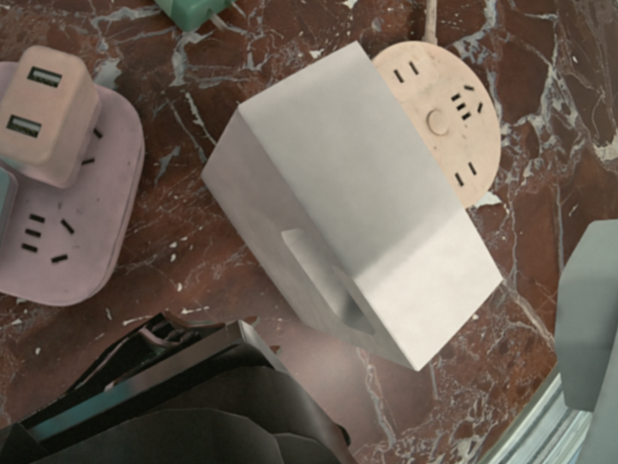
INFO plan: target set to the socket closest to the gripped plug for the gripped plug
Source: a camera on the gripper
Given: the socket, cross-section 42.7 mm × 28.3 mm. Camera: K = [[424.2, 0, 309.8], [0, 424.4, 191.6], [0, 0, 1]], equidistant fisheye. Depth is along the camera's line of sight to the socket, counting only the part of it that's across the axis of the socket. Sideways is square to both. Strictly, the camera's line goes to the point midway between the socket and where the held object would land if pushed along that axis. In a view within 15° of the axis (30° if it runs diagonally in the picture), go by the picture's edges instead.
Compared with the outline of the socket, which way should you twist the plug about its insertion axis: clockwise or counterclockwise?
Twist it counterclockwise.

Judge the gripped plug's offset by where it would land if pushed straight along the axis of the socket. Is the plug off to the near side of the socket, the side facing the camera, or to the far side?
near

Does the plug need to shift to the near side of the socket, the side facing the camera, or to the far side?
far

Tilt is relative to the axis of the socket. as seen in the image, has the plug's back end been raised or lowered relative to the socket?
it's been lowered.

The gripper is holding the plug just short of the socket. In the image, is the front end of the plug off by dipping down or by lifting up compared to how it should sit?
up

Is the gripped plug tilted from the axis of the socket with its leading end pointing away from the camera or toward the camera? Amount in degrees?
Away, 23°

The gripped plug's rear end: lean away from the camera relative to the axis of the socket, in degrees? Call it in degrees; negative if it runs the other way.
-23
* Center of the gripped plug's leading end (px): (266, 332)
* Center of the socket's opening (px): (326, 282)
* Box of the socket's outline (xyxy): [277, 227, 380, 338]
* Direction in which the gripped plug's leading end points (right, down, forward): [0.49, -0.49, 0.72]
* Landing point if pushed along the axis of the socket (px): (328, 282)
